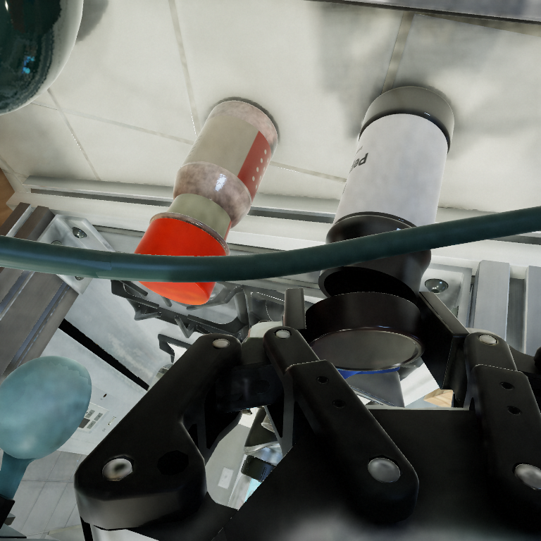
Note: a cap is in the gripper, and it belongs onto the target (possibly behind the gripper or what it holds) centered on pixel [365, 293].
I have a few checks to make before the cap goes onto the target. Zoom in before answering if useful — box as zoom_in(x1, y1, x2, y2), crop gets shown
zoom_in(260, 190, 460, 390)
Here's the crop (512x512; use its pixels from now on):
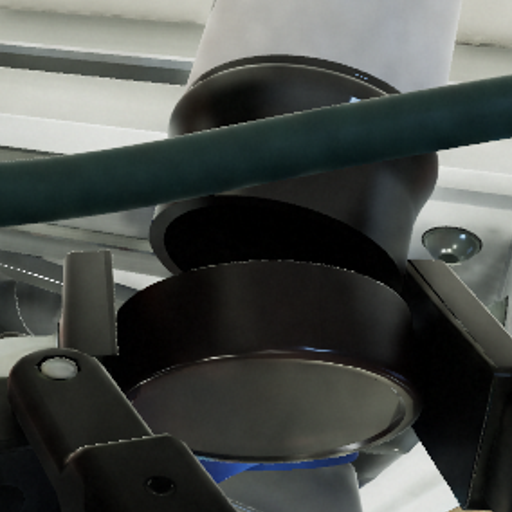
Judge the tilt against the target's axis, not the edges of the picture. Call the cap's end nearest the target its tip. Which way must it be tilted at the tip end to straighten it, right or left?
right
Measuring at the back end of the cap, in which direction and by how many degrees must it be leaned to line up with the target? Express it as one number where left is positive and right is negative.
+15°
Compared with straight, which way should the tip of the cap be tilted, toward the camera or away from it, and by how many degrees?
Toward the camera, 3°
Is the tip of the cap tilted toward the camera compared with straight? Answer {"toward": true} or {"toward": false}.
{"toward": false}
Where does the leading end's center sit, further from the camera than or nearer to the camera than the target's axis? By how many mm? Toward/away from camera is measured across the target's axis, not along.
nearer, 0.4 mm
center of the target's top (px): x=270, y=265
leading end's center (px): x=257, y=330
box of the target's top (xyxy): [148, 196, 402, 323]
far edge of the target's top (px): x=258, y=316
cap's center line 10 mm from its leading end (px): x=261, y=391
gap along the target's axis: 11.6 mm
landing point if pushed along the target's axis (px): x=272, y=264
